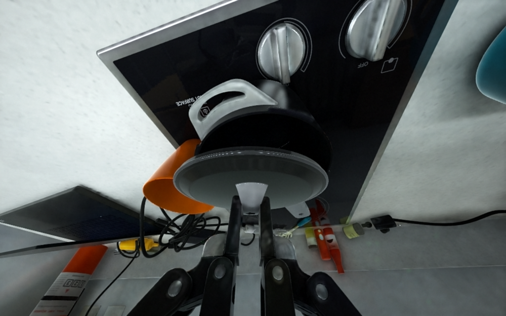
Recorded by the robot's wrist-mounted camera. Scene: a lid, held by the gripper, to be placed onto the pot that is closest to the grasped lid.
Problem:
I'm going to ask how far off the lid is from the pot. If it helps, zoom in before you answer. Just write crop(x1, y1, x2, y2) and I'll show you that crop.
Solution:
crop(160, 0, 450, 290)
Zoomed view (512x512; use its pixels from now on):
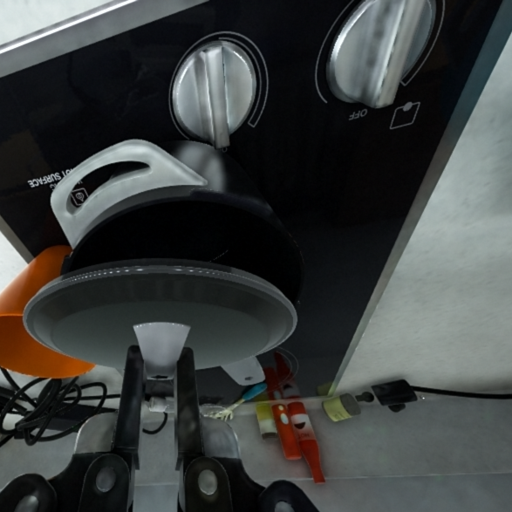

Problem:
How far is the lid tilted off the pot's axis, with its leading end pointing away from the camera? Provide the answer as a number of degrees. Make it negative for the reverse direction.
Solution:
-13
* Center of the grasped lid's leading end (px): (160, 329)
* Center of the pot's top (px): (182, 303)
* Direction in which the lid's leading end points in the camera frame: [0.00, -0.85, 0.53]
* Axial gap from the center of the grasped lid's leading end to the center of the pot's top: 15 mm
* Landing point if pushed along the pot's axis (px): (161, 304)
